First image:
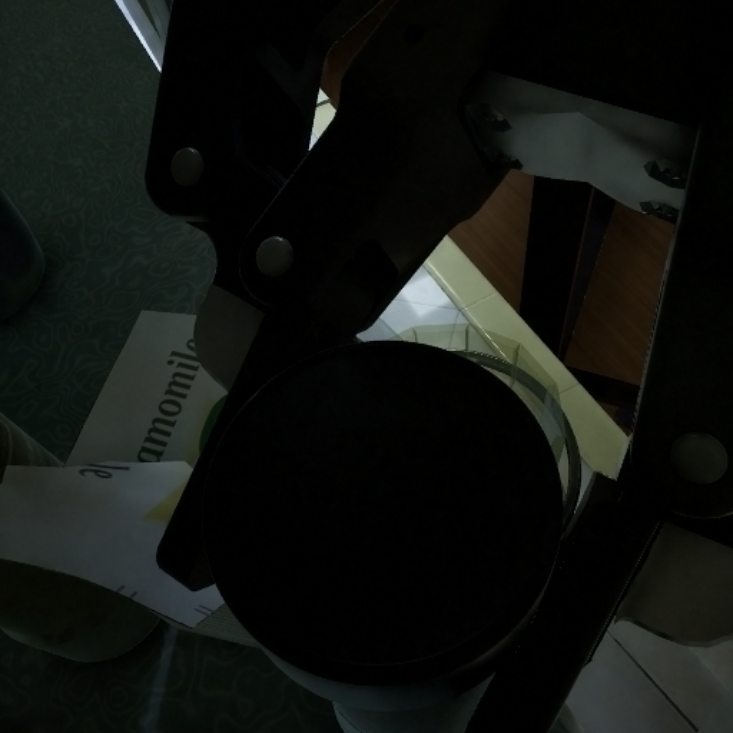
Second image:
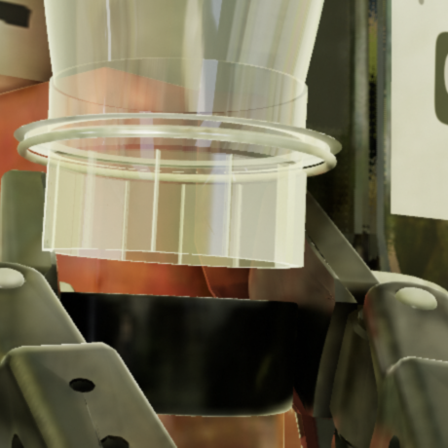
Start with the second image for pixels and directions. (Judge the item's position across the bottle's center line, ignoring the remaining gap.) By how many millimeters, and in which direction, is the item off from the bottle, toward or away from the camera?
21 mm away from the camera
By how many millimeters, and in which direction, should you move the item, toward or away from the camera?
21 mm toward the camera
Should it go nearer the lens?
Yes
